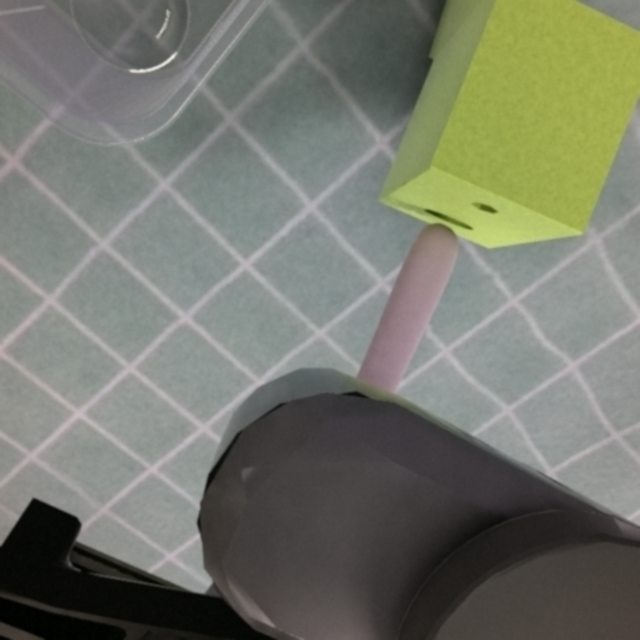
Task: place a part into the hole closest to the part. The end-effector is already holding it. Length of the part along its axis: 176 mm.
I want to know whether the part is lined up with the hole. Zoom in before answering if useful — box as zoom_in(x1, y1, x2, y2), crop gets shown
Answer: zoom_in(320, 120, 540, 340)
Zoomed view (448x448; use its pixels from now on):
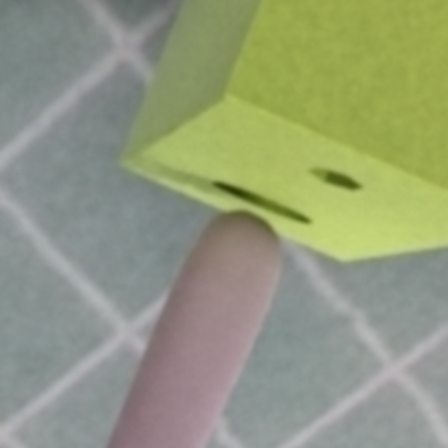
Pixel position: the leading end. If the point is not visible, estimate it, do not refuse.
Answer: (256, 215)
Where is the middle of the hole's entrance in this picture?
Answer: (262, 202)
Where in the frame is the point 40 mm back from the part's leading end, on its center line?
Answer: (160, 424)
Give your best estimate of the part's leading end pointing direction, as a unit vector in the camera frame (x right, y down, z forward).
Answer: [0.43, -0.88, 0.21]
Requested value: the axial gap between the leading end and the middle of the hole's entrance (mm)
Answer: 2 mm
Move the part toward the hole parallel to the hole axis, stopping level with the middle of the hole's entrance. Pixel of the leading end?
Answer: (261, 202)
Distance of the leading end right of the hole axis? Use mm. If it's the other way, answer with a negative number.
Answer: 0
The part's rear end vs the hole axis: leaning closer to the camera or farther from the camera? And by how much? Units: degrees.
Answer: closer, 13°
